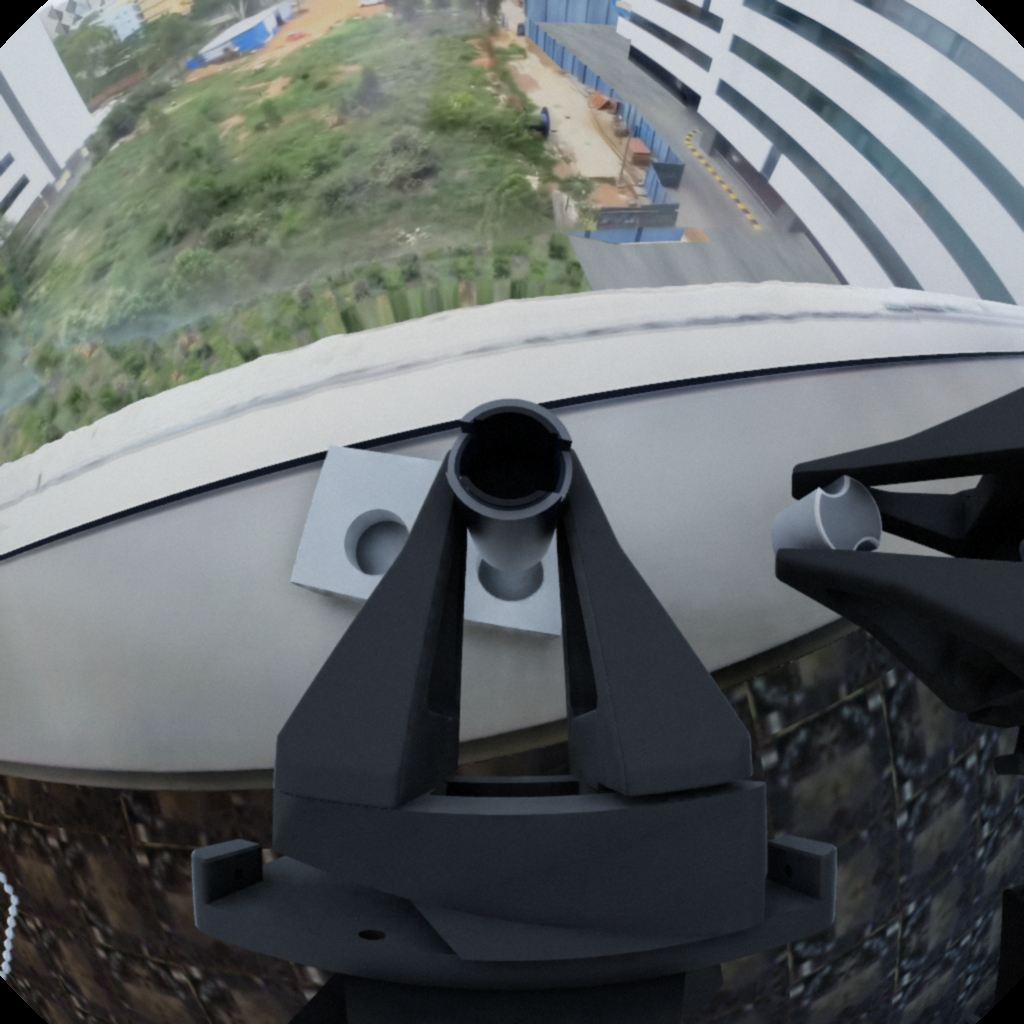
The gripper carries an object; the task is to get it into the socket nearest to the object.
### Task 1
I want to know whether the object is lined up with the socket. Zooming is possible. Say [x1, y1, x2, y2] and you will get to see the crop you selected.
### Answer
[360, 360, 660, 660]
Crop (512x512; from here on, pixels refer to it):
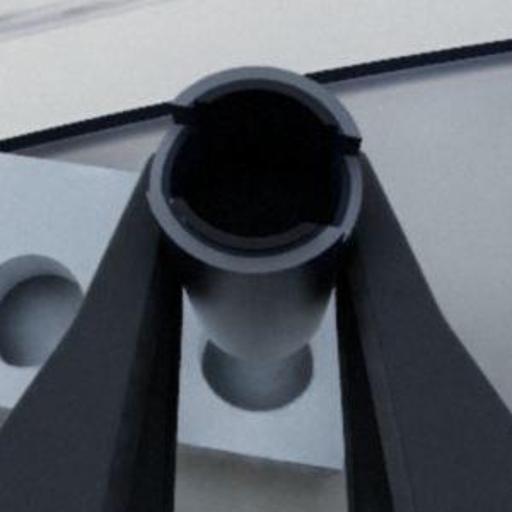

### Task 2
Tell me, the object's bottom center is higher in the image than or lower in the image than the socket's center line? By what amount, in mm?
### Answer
Higher, 5.1 mm

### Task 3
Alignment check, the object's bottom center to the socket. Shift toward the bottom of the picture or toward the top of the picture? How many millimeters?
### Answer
Down, 5.1 mm

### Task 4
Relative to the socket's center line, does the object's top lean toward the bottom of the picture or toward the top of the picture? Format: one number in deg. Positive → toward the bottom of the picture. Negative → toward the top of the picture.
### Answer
2

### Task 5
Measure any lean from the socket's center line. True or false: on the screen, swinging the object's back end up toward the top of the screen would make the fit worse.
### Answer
False

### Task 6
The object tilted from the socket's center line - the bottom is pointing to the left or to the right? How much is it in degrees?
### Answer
Right, 1 degree
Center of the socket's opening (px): (258, 351)
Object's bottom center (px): (260, 296)
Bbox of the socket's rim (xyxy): [198, 293, 318, 411]
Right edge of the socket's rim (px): (319, 351)
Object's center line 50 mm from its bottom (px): (256, 198)
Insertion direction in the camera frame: [-0.02, 0.31, 0.95]
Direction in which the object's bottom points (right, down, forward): [0.01, 0.27, 0.96]
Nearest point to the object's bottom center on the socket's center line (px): (260, 324)
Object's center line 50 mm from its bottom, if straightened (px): (267, 183)
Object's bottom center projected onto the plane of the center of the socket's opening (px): (258, 327)
